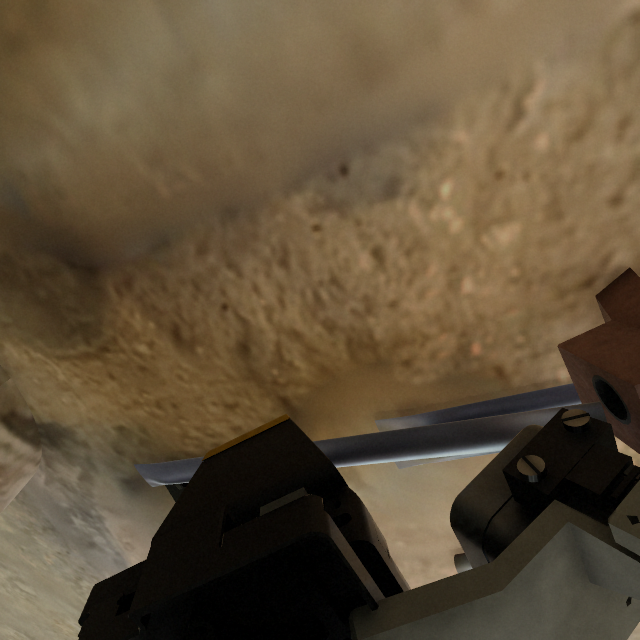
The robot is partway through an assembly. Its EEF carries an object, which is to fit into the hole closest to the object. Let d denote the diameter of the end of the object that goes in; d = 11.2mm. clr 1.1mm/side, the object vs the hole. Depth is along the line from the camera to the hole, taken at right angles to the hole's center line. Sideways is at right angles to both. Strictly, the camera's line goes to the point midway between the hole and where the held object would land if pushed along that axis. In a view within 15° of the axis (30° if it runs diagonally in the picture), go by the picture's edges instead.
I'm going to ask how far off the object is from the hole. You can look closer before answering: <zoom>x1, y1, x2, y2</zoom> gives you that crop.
<zoom>440, 290, 640, 490</zoom>
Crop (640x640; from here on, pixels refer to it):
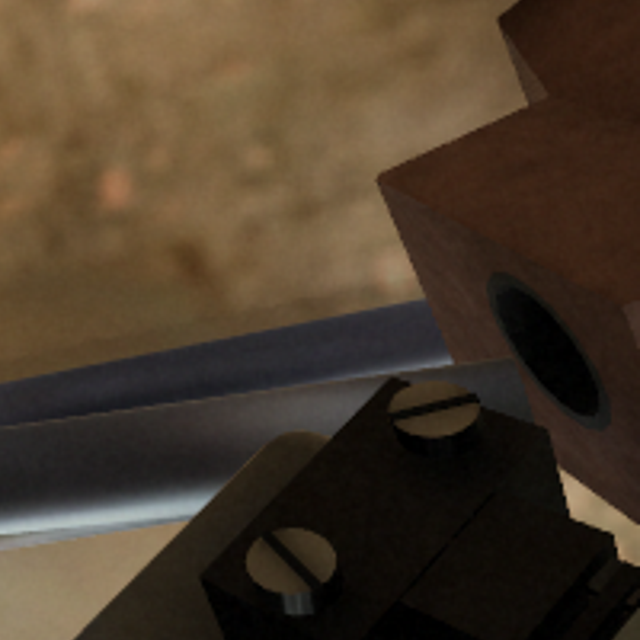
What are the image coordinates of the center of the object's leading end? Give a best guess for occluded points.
(531, 416)
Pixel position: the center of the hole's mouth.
(545, 350)
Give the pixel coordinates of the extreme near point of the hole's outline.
(570, 338)
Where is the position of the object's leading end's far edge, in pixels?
(530, 421)
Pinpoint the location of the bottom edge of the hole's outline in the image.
(593, 417)
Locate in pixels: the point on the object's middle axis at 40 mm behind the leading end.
(101, 468)
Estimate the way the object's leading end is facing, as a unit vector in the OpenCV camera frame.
[0.85, -0.25, -0.47]
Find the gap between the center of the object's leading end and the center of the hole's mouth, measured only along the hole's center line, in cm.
0.4 cm
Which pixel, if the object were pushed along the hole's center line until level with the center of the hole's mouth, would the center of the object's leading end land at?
(574, 397)
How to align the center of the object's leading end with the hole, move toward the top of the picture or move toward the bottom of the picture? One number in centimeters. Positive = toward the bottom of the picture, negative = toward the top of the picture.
-0.5
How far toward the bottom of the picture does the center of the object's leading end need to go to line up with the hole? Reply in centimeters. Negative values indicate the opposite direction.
-0.5
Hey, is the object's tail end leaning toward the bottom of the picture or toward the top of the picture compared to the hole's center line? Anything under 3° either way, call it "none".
Up
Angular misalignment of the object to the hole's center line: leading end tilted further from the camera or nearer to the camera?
Nearer
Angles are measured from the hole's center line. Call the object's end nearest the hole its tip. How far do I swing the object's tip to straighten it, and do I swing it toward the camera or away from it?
16°, away from the camera
